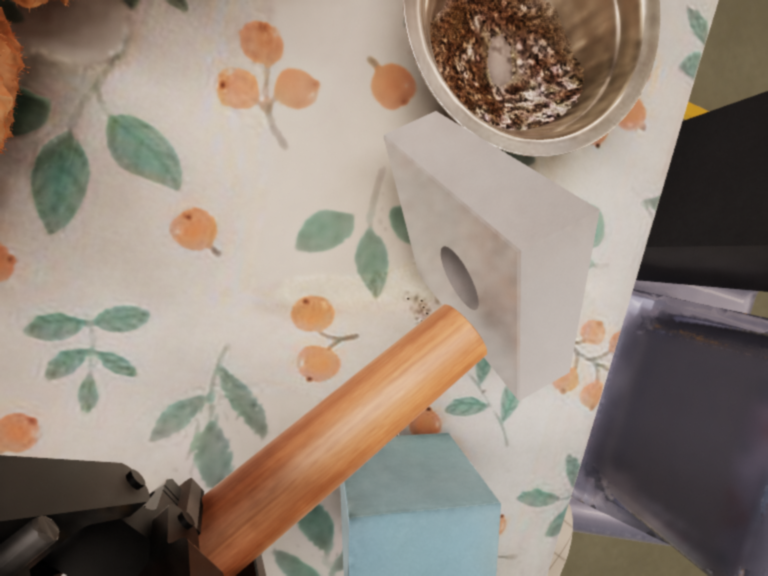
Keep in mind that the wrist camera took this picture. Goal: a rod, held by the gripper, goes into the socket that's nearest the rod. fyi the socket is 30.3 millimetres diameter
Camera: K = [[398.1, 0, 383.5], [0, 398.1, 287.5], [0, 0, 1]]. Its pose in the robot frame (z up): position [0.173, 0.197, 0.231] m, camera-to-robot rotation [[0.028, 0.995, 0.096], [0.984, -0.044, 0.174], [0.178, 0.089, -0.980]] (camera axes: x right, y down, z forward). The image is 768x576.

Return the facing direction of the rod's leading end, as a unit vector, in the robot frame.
[-0.57, 0.82, -0.06]

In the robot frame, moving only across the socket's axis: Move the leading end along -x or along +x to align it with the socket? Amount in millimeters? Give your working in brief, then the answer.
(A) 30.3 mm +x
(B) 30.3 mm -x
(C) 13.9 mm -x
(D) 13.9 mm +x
Move toward the bottom of the picture ≈ -19.2 mm, along [0.88, 0.39, 0.28]
Move to the far side ≈ 11.5 mm, along [0.26, 0.11, -0.96]
x: -19.2 × 0.88 + 11.5 × 0.26 = -13.9 mm
Answer: C

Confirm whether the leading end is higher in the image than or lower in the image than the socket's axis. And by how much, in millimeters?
19.2 mm lower

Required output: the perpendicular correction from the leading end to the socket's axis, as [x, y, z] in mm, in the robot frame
[-13.8, -6.2, -16.5]

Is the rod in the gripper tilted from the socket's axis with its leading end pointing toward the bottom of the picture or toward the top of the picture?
Up

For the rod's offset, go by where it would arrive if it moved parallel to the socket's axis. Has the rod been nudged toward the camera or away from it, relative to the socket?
Toward it

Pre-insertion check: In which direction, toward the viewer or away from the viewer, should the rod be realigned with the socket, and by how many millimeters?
Away from the viewer, 11.5 mm
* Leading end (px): [464, 329]
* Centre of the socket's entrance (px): [458, 278]
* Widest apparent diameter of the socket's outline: 71 px
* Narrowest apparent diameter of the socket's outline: 21 px
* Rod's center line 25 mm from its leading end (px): [415, 370]
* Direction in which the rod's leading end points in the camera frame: [0.78, -0.61, 0.15]
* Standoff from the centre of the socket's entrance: 11.2 mm
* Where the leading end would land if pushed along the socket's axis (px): [489, 315]
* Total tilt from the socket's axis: 11°
